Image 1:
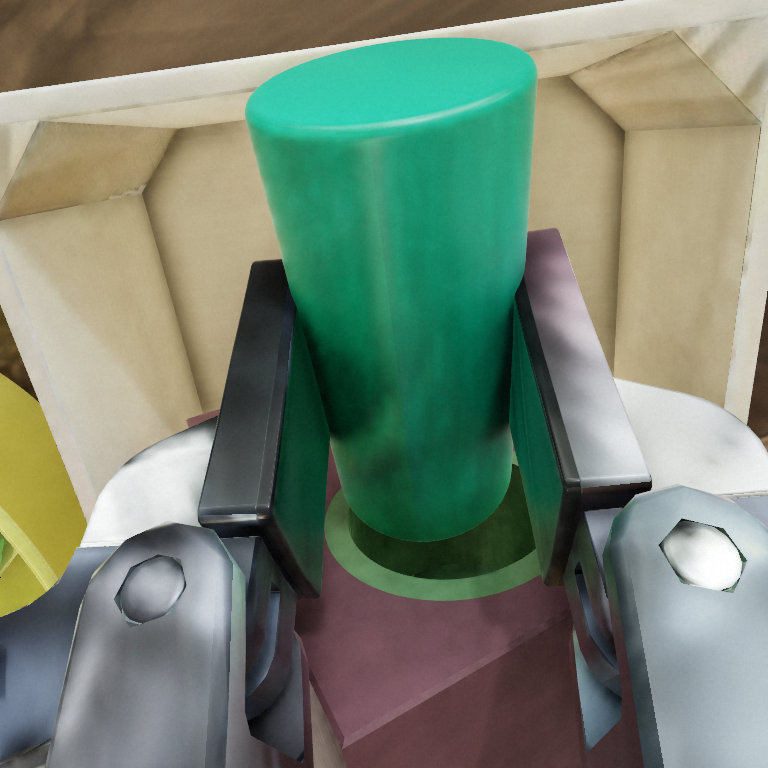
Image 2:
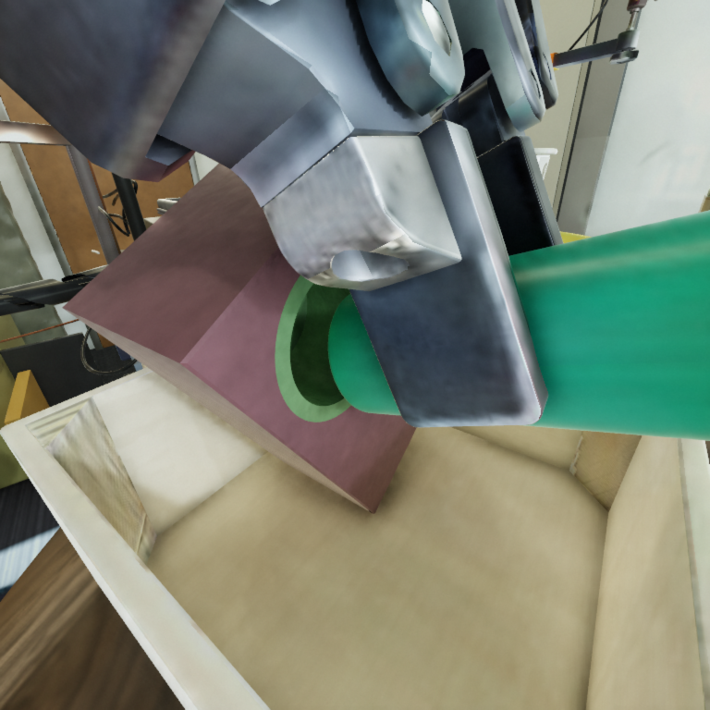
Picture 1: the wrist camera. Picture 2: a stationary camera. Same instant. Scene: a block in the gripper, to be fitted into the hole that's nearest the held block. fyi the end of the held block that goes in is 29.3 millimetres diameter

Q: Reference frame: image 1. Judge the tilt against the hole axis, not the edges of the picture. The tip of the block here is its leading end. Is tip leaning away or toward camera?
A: away

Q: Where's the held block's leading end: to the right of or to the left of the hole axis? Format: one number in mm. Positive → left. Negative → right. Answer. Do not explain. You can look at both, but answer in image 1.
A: 3.3

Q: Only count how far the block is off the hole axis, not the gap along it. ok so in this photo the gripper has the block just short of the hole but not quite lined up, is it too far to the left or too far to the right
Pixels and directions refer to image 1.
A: too far to the left

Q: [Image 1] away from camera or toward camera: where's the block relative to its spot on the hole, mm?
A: away from camera, 4.1 mm

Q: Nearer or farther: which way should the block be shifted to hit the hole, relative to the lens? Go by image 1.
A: Nearer

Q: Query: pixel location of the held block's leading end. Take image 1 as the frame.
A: (424, 469)

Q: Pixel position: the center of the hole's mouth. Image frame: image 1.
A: (448, 506)

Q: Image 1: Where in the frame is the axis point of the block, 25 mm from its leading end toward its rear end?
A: (410, 357)

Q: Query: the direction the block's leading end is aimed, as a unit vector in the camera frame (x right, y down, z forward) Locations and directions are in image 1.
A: [0.13, 0.73, 0.67]

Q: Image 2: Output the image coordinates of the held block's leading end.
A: (369, 351)

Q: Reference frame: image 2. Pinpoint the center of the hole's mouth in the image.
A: (342, 336)

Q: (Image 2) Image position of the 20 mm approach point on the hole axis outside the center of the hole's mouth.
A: (421, 357)

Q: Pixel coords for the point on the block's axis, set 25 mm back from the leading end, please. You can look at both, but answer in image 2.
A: (471, 341)

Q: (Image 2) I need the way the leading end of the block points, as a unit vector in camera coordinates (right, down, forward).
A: [-0.75, 0.06, 0.66]

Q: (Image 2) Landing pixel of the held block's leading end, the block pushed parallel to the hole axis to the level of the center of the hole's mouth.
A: (352, 346)

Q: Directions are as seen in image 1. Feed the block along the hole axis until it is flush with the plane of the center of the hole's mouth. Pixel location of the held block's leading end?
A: (427, 493)

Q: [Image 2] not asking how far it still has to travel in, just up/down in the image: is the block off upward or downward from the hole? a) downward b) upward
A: a
